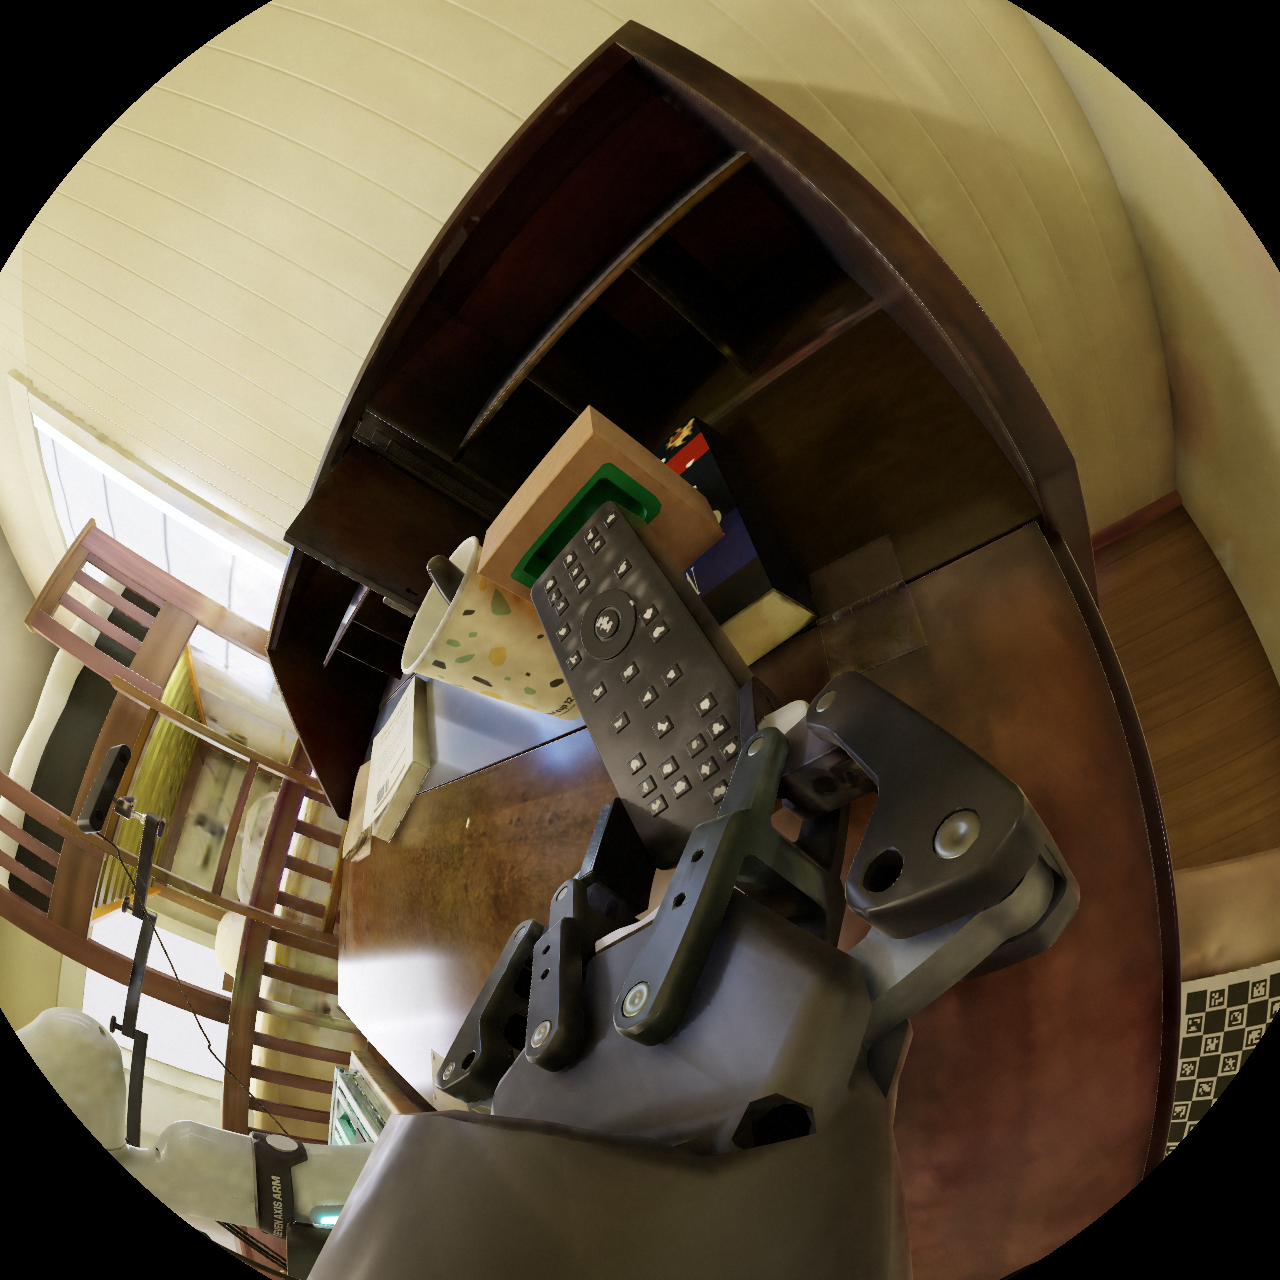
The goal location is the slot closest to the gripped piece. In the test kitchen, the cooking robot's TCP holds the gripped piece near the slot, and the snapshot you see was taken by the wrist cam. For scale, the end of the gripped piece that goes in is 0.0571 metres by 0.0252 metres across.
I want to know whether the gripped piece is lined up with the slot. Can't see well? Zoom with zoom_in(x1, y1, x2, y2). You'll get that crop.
zoom_in(360, 400, 780, 820)
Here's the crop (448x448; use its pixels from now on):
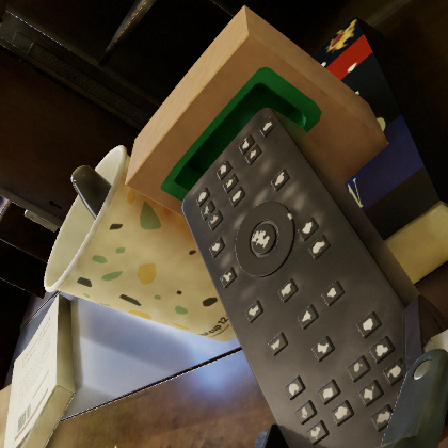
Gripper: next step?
Tilt the gripped piece's rear end 17.6° left and 9.2° towards the camera, pivoting on its leading end. Then guide it straight in.
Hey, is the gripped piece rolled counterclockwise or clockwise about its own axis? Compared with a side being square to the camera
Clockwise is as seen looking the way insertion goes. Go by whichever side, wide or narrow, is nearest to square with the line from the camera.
counterclockwise
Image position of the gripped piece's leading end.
(239, 163)
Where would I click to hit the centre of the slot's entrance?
(239, 150)
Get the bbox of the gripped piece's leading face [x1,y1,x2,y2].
[180, 104, 299, 214]
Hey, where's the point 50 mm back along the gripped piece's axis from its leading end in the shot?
(288, 250)
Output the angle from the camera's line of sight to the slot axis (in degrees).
31.8°
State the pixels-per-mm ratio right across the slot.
2.3
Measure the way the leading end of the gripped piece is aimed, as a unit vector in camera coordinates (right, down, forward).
[-0.42, -0.73, 0.55]
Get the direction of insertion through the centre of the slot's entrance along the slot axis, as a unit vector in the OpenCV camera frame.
[-0.12, -0.68, 0.72]
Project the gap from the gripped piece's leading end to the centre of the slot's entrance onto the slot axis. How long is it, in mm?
10.5 mm
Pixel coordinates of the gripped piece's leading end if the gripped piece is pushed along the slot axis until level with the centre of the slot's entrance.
(238, 149)
